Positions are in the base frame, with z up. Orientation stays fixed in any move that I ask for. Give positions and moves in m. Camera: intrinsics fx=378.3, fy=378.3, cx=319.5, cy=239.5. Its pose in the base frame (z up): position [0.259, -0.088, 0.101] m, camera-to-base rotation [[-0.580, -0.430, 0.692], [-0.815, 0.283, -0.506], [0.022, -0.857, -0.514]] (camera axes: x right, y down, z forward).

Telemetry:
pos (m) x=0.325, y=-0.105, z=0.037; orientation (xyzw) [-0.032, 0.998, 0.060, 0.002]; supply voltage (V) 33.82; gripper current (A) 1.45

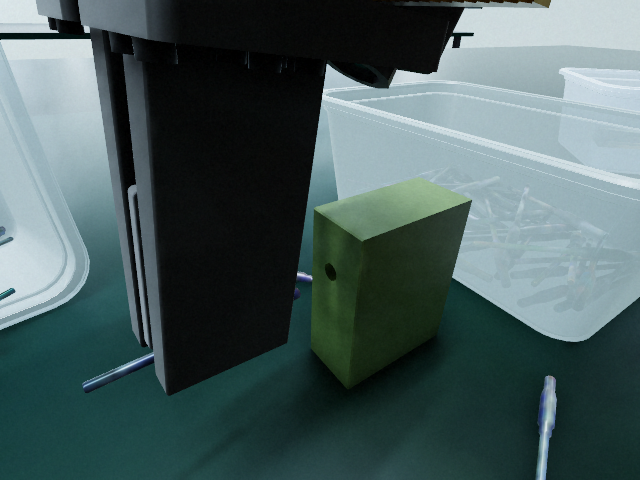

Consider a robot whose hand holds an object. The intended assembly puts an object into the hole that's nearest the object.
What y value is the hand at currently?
-0.105 m

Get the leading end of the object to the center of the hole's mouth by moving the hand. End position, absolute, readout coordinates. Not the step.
x=0.326, y=-0.116, z=0.039
